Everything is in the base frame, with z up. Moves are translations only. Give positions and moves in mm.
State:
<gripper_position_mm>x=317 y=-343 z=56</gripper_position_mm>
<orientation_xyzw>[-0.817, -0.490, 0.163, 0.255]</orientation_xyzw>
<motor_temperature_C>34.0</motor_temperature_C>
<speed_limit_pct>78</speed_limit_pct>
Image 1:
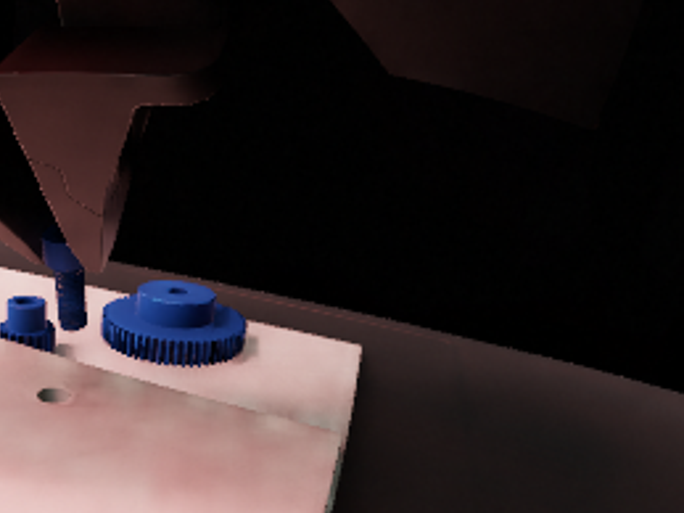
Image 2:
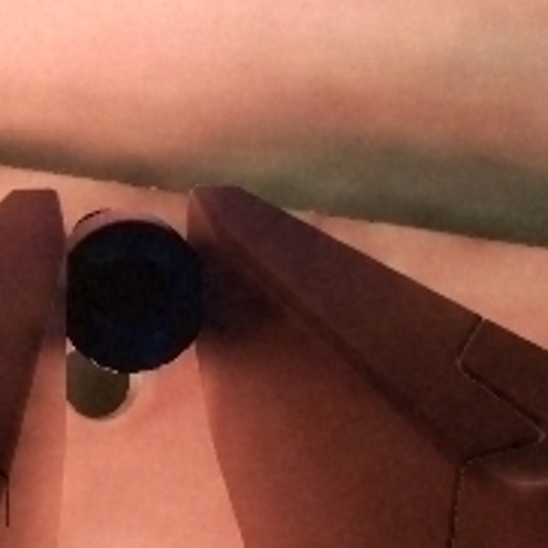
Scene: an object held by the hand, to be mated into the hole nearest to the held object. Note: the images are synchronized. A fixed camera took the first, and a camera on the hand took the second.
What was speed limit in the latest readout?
78%
